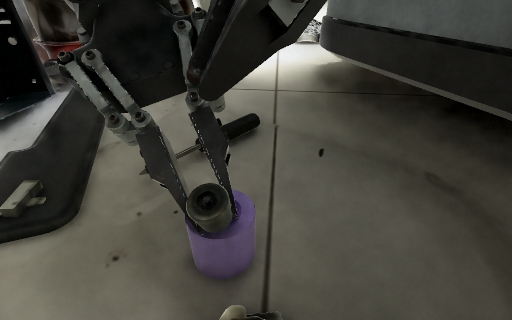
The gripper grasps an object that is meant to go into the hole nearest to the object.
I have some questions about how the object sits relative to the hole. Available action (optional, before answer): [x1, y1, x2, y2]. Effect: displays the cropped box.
[150, 150, 270, 270]
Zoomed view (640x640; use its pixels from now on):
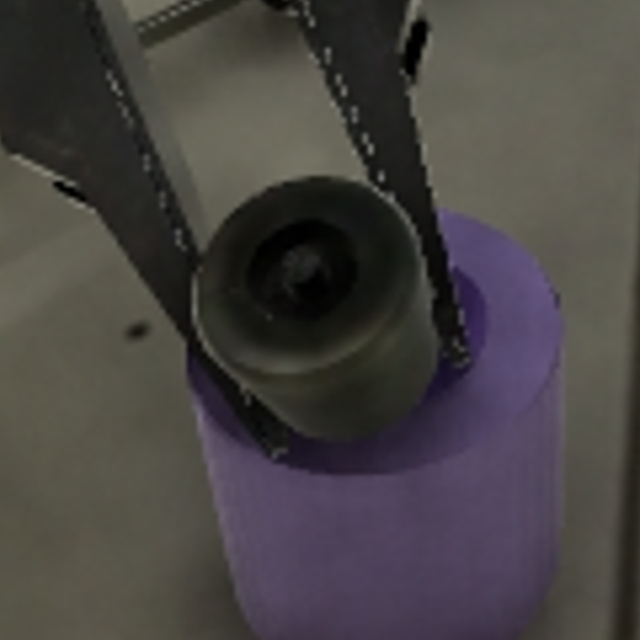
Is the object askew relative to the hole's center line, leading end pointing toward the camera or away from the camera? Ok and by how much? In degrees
18° away
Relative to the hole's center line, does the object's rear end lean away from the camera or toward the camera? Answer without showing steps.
toward
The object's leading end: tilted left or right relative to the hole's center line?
right
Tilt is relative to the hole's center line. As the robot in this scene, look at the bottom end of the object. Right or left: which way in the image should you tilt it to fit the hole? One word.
left
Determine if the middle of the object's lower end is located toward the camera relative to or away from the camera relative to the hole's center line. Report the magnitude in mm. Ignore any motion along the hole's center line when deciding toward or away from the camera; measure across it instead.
7 mm toward
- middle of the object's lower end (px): (353, 357)
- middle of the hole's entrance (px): (376, 325)
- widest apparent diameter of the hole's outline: 227 px
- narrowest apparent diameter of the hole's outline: 162 px
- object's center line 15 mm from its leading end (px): (313, 289)
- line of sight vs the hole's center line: 44°
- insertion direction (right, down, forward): [-0.01, 0.82, 0.57]
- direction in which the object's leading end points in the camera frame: [0.11, 0.58, 0.80]
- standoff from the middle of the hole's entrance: 3 mm
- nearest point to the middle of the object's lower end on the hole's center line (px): (374, 304)
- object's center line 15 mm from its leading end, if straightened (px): (340, 244)
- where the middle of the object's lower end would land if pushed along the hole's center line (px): (356, 379)
